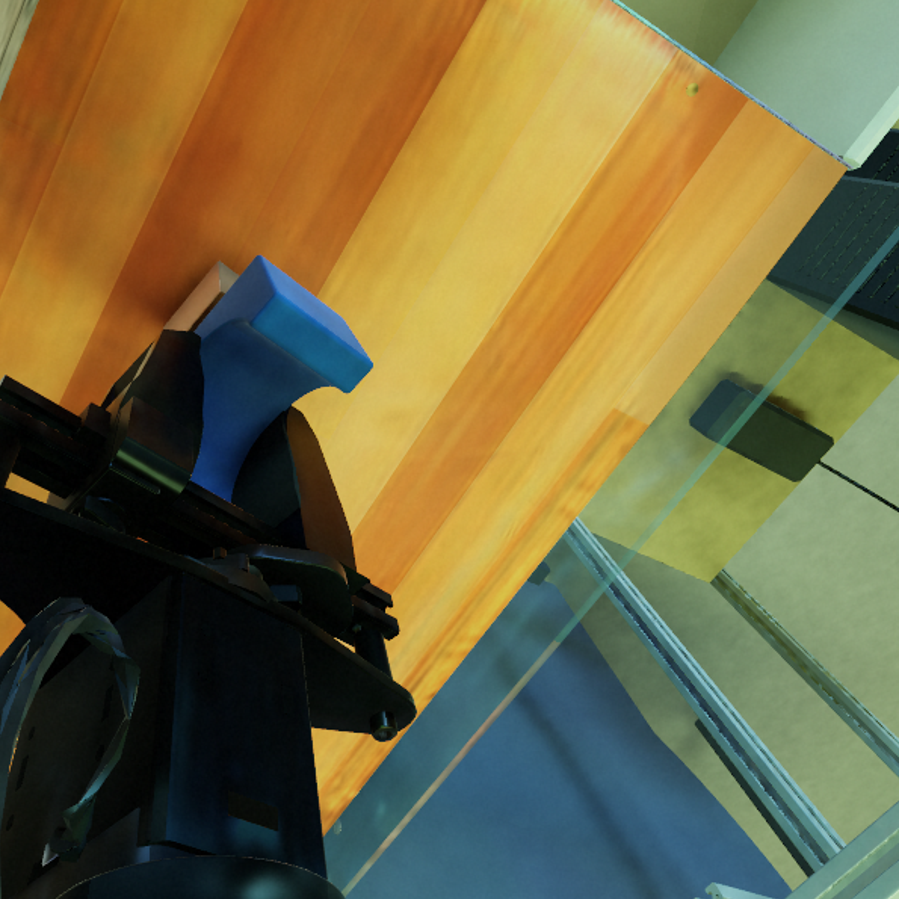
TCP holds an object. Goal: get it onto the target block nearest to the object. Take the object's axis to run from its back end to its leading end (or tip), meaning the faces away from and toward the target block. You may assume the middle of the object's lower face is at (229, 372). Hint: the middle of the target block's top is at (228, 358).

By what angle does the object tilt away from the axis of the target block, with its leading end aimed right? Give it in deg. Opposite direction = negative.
-4.5

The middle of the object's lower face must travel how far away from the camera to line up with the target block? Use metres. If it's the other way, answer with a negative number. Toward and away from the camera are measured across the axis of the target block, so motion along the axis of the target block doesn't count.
0.0021

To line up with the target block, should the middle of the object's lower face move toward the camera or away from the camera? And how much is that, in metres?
Away, 0.0021 m
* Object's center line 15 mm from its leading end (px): (236, 399)
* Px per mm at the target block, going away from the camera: 3.2
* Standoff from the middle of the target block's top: 0.0130 m
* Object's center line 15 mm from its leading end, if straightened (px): (231, 399)
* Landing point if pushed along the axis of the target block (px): (227, 352)
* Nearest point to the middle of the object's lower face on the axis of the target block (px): (229, 379)
